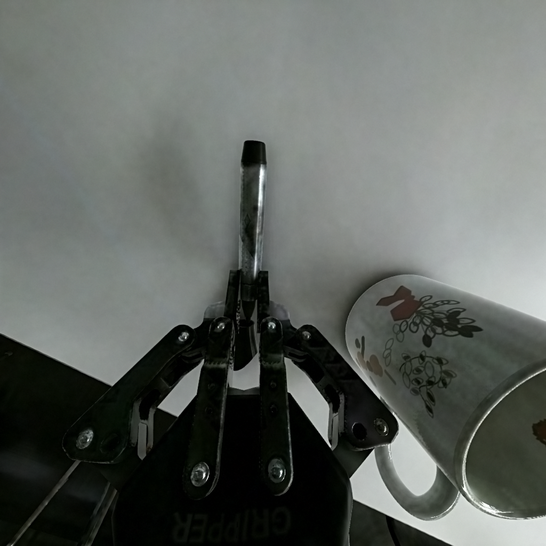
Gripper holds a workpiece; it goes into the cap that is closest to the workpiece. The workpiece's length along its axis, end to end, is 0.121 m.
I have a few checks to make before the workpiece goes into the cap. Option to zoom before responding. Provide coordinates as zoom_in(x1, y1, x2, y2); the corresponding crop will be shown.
zoom_in(210, 260, 310, 360)
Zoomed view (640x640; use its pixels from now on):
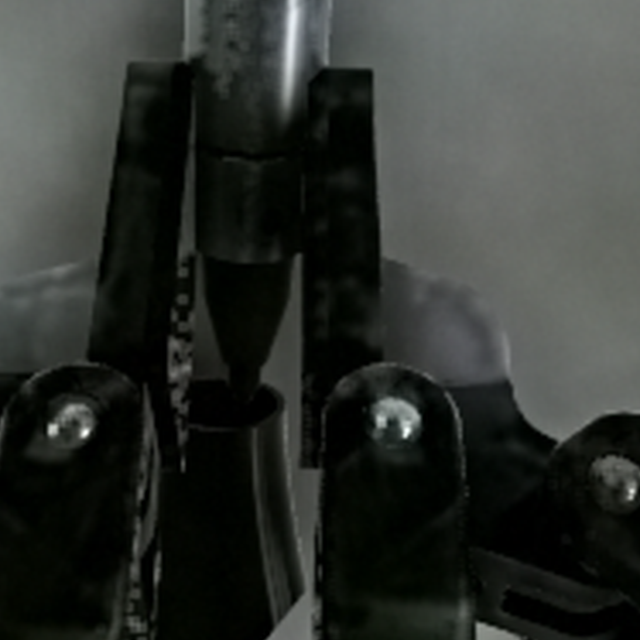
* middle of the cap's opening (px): (221, 402)
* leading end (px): (243, 402)
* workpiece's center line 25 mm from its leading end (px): (250, 219)
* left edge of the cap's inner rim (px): (164, 401)
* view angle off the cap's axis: 65 deg
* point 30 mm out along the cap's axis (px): (232, 166)
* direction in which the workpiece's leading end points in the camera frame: [-0.08, 0.92, 0.38]
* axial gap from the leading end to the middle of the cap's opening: 1.4 mm
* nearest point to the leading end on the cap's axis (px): (222, 392)
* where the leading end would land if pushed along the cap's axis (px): (242, 413)
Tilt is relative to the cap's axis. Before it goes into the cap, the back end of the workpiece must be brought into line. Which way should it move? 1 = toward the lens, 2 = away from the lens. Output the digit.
2
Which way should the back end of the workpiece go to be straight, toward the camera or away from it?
Away from the camera, by 11°.
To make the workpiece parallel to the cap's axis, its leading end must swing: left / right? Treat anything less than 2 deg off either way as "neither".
neither
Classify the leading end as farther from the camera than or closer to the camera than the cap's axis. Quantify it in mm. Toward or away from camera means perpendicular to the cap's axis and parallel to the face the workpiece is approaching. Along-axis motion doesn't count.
2.8 mm closer
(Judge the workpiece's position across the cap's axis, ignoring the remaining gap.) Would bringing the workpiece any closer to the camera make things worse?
Yes
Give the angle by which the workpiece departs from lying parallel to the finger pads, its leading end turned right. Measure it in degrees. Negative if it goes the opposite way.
-1
